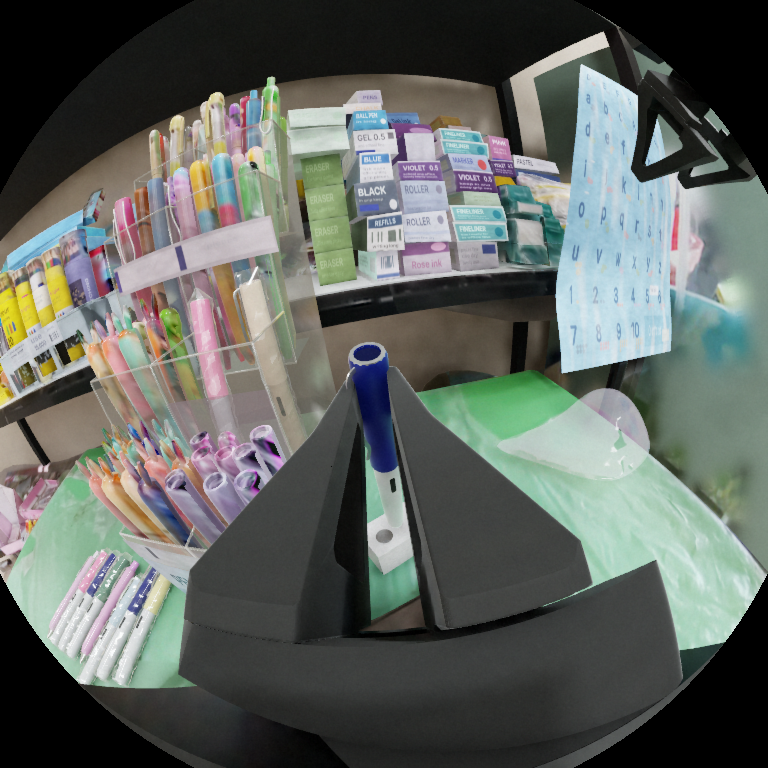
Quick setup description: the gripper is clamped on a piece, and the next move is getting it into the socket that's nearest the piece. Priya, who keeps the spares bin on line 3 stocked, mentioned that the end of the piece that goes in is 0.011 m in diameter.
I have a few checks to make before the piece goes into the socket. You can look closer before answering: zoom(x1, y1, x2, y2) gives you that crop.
zoom(350, 460, 450, 560)
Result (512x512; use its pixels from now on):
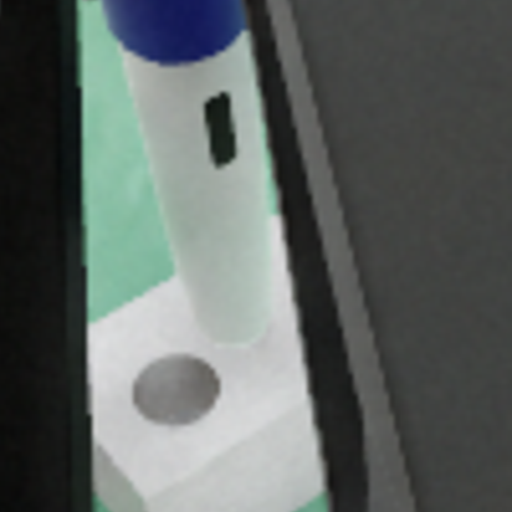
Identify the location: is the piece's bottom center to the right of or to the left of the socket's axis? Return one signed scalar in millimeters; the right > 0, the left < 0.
9.5
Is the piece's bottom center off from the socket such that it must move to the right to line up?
no
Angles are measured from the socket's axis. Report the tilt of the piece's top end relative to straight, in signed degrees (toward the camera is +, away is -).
+14°
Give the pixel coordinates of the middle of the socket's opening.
(176, 390)
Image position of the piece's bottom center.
(234, 319)
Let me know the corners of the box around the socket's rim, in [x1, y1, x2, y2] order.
[132, 354, 220, 426]
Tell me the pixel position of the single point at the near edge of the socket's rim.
(183, 426)
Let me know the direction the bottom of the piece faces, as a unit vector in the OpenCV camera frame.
[0.09, 0.73, 0.68]
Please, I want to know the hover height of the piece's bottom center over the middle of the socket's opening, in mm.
16.9
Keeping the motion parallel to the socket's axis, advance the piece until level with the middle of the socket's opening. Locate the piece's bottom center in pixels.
(245, 384)
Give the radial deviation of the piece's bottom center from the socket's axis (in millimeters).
9.6
